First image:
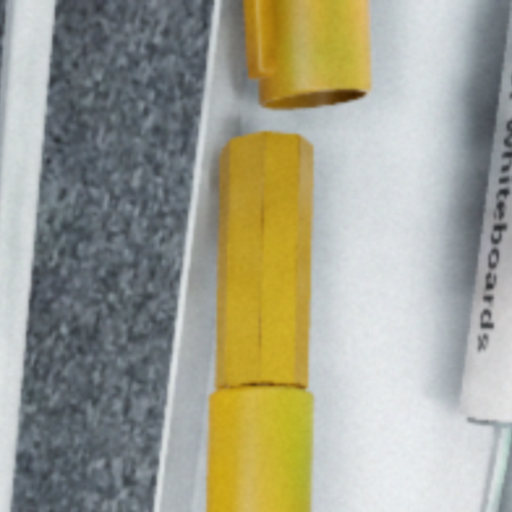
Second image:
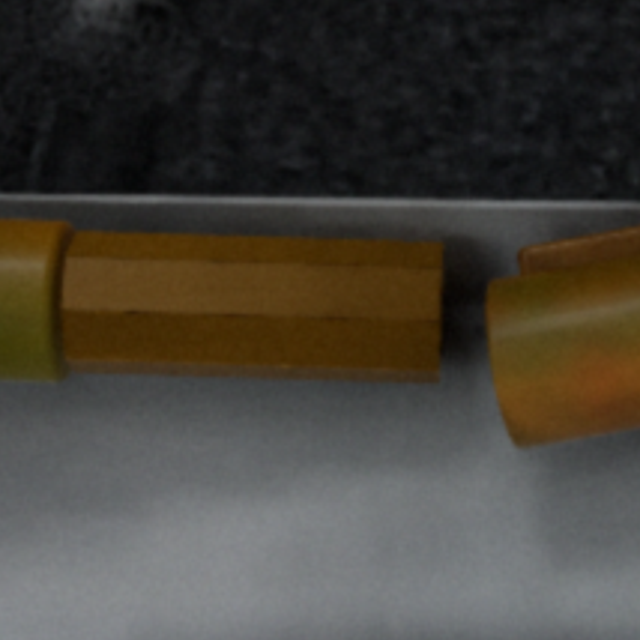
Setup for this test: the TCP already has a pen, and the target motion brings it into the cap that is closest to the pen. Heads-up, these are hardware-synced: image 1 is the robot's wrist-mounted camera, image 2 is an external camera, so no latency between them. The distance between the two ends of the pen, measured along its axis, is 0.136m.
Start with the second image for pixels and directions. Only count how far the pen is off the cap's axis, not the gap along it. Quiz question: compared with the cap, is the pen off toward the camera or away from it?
Away from it
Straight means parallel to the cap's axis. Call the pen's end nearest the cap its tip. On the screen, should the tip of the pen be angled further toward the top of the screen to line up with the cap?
Yes
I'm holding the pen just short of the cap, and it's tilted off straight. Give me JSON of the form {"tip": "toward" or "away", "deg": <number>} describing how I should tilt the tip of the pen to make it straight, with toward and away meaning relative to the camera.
{"tip": "toward", "deg": 10}
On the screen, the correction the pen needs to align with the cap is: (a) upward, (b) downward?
(b) downward
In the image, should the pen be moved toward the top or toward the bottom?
Bottom
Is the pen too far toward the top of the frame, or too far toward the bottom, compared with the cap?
Too far toward the top
